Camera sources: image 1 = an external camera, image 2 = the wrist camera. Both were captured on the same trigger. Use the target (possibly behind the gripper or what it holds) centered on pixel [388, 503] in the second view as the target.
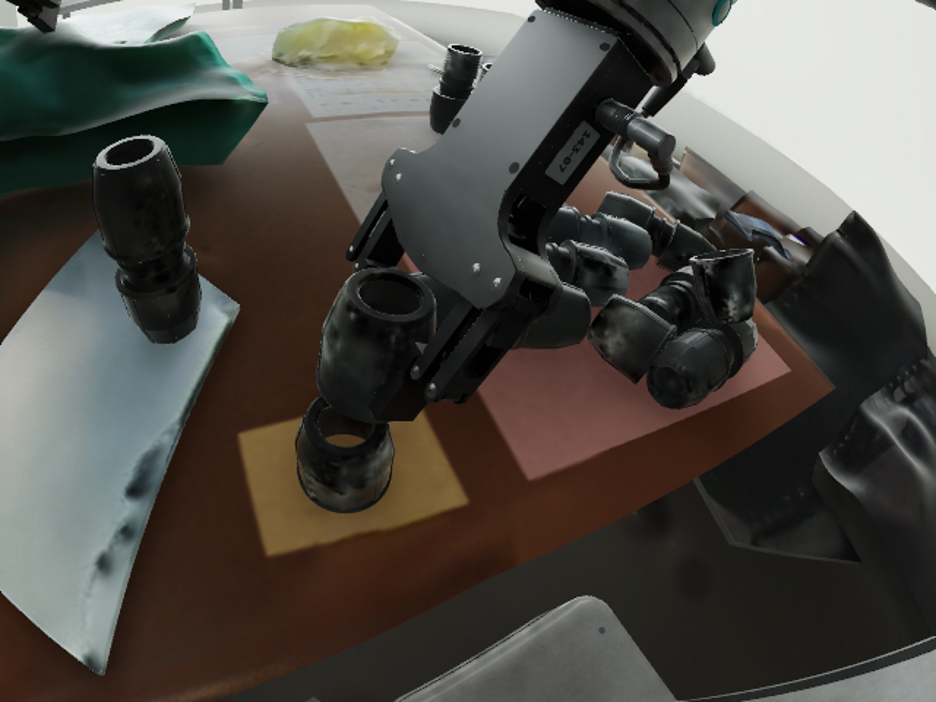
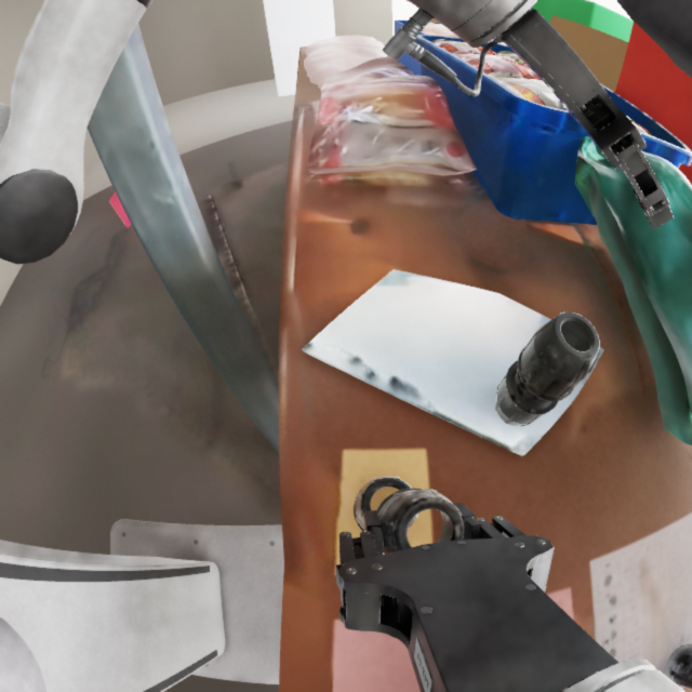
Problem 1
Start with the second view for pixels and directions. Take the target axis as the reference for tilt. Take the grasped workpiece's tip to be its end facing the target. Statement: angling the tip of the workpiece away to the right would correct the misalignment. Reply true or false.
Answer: true
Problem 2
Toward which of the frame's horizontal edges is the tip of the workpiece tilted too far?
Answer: Toward the top edge
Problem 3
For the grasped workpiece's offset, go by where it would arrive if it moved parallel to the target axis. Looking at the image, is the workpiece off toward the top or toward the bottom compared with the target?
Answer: It's off toward the bottom of the image.
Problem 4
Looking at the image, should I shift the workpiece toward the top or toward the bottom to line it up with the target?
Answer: Shift it toward the top of the image.
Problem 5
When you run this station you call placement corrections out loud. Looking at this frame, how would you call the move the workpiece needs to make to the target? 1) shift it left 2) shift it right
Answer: 1
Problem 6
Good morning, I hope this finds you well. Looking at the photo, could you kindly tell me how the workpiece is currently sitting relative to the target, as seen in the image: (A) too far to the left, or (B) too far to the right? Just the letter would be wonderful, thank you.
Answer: B
